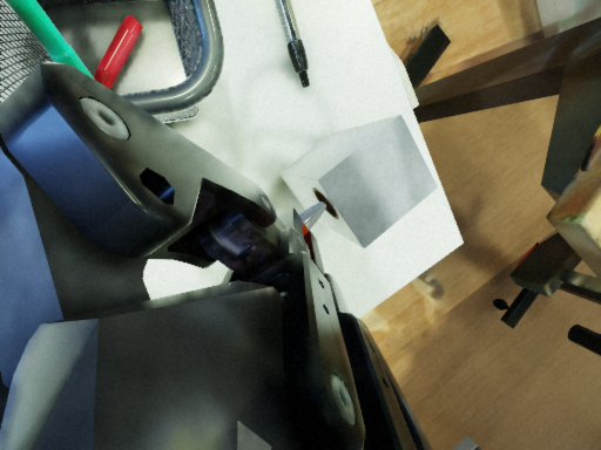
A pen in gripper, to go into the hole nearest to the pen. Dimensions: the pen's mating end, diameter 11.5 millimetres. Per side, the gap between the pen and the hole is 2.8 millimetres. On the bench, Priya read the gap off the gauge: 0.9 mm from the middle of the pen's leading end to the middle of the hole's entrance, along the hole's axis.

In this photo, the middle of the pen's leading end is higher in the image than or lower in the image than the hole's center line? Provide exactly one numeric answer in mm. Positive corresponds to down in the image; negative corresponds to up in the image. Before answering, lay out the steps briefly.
Leading end at [323, 204], hole at [325, 203]
Gap along the axis ≈ 0.9 mm
Pushed straight in, it lands at [325, 203]
Its miss has a component of 0.5 px up in the image
Scale that way ≈ 1.97 px/mm
Offset = 0.5 / 1.97 = 0.3 mm
Answer: -0.3
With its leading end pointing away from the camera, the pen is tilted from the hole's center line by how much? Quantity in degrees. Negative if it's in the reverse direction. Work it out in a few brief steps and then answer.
If it were straight, the pen would be seen about 79° from end-on
It's seen about 69° from end-on
Its tail end leans 79 - 69 = 10° toward the camera, so its leading end points away from the camera
Answer: 10
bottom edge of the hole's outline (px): [335, 216]
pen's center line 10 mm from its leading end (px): [309, 217]
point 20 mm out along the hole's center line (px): [294, 228]
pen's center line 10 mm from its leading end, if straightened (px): [308, 216]
